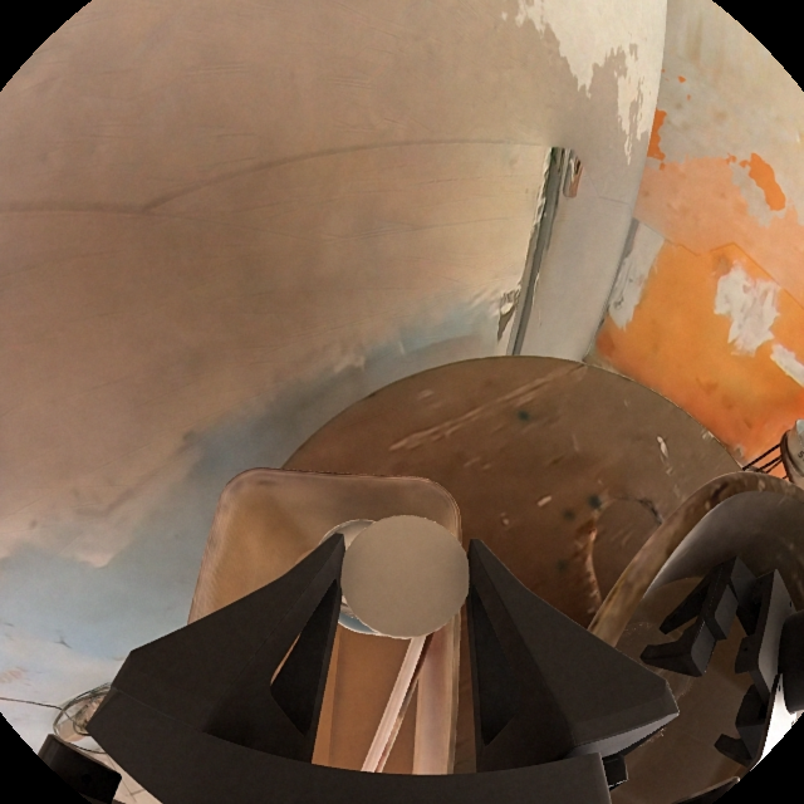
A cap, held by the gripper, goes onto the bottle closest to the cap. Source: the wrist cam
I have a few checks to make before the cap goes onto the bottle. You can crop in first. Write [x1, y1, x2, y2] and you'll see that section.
[200, 410, 540, 750]
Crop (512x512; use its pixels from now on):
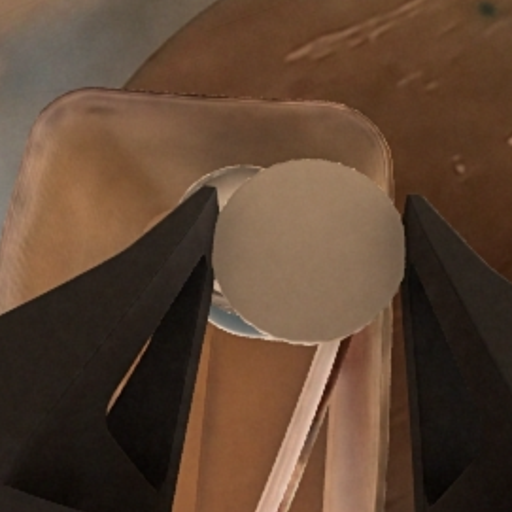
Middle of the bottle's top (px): (241, 230)
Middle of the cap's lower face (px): (309, 259)
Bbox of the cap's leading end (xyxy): [220, 178, 397, 345]
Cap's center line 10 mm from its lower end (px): (309, 250)
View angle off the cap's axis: 11 degrees
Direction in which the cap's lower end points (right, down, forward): [0.01, 0.65, 0.76]
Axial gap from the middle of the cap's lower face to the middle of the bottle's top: 1.0 mm
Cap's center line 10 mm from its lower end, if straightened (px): (308, 251)
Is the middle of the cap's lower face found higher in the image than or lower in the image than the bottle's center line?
Lower
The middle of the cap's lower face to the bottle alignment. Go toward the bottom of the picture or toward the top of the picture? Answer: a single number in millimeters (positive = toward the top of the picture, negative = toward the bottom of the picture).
7.0
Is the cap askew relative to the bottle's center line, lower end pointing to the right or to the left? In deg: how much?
Left, 1 degree
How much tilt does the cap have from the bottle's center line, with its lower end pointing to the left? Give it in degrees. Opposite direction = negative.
1
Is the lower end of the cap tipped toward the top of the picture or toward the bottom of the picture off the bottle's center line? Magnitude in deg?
Down, 1 degree
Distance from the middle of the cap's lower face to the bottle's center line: 17.5 mm
